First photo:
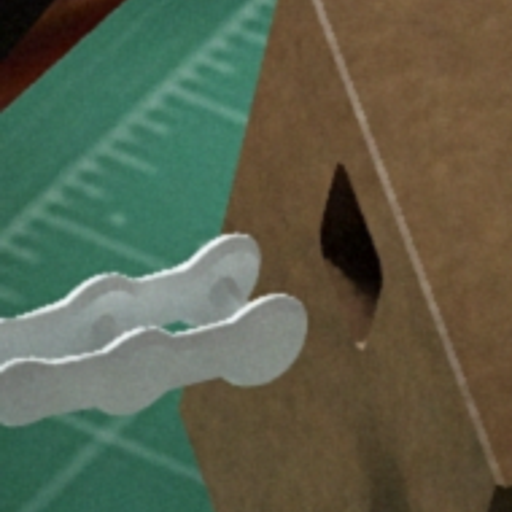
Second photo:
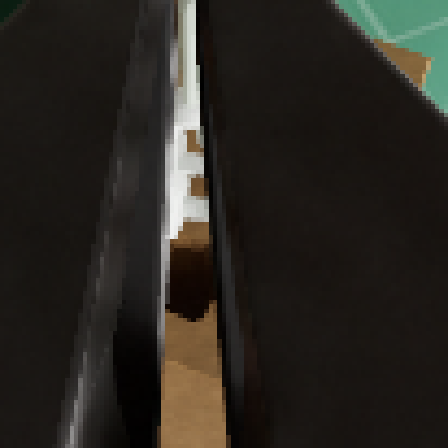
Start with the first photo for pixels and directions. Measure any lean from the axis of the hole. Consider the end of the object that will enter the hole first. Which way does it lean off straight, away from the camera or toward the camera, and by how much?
Away from the camera, 14°
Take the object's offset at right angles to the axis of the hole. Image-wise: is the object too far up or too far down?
Too far down
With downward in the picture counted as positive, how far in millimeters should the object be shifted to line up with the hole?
-2.7 mm
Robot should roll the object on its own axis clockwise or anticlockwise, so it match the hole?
clockwise
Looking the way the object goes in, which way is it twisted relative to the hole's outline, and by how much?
Counterclockwise, 11°
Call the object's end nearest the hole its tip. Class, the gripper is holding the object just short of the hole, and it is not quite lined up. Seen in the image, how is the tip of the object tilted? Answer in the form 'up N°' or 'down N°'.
up 2°
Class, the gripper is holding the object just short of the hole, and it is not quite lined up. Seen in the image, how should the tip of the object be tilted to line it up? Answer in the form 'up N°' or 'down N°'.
down 2°
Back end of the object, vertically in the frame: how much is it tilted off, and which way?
2°, down
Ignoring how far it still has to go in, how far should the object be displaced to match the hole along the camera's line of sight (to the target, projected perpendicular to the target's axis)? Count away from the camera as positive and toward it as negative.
-5.8 mm
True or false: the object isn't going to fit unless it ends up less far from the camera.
True
